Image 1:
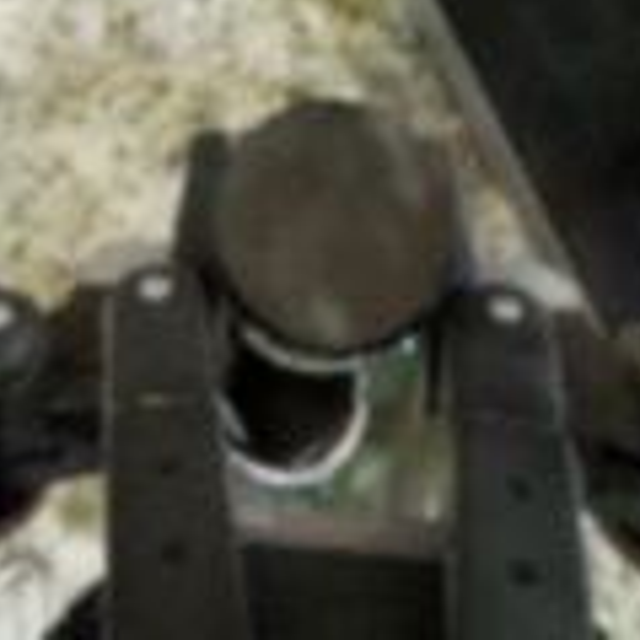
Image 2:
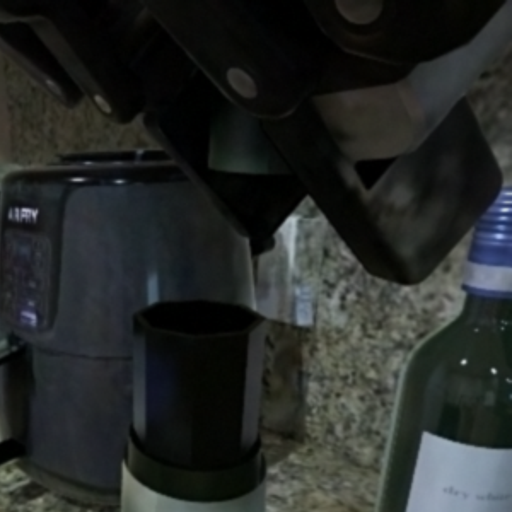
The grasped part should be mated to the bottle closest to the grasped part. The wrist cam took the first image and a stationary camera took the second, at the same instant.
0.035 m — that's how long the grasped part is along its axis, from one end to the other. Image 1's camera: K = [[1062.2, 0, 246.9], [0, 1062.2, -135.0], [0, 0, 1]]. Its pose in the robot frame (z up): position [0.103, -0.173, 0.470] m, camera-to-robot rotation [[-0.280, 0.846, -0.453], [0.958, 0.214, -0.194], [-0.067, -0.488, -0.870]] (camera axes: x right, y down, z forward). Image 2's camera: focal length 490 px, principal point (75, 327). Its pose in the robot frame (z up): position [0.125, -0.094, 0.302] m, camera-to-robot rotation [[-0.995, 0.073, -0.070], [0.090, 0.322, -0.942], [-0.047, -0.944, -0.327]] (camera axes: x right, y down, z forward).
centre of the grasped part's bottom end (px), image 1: (319, 260)
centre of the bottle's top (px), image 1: (279, 379)
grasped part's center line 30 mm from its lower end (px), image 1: (331, 226)
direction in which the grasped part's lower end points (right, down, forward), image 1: [0.01, 0.47, 0.88]
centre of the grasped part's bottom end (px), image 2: (299, 165)
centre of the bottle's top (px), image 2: (197, 315)
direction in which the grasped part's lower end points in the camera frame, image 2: [0.04, 0.92, 0.38]
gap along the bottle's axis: 27.4 mm
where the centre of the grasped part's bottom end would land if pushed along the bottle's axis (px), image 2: (284, 314)
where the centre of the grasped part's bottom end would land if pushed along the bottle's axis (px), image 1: (320, 286)
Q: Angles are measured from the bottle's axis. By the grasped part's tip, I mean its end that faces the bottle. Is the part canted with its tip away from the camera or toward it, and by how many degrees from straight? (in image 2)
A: Tip away from the camera, 3°
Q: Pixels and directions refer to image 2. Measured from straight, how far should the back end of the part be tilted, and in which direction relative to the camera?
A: 3°, away from the camera
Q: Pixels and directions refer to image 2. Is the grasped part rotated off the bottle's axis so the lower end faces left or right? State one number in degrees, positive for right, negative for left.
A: -1
